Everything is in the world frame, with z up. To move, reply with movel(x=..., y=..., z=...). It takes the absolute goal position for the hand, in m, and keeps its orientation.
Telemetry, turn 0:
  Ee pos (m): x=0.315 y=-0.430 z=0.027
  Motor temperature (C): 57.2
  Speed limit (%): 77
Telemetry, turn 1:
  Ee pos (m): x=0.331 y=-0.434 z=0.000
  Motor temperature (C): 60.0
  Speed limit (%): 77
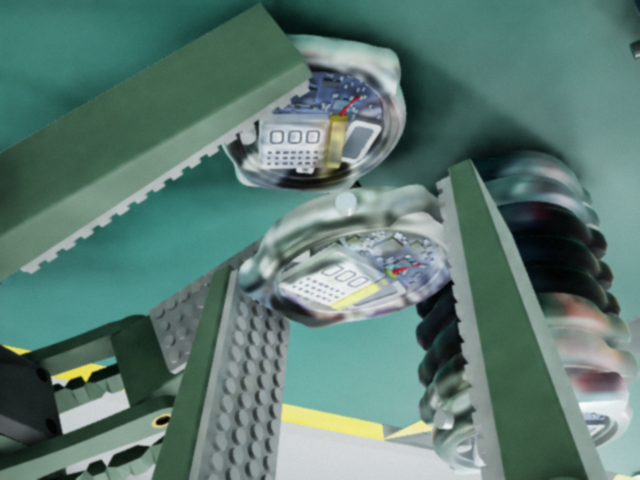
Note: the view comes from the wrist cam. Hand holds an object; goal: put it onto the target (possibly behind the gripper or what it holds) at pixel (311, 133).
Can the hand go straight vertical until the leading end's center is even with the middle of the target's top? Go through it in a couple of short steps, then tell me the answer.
Now at x=0.331 y=-0.434 z=0.000
Move by x=0.000 y=0.000 z=-0.028
x: 0.331 + 0.000 = 0.331
y: -0.434 + 0.000 = -0.434
z: 0.000 - 0.028 = -0.028
Answer: movel(x=0.331, y=-0.434, z=-0.028)
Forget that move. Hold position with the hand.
movel(x=0.331, y=-0.434, z=0.000)
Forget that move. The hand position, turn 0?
x=0.315 y=-0.430 z=0.027
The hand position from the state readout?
x=0.331 y=-0.434 z=0.000
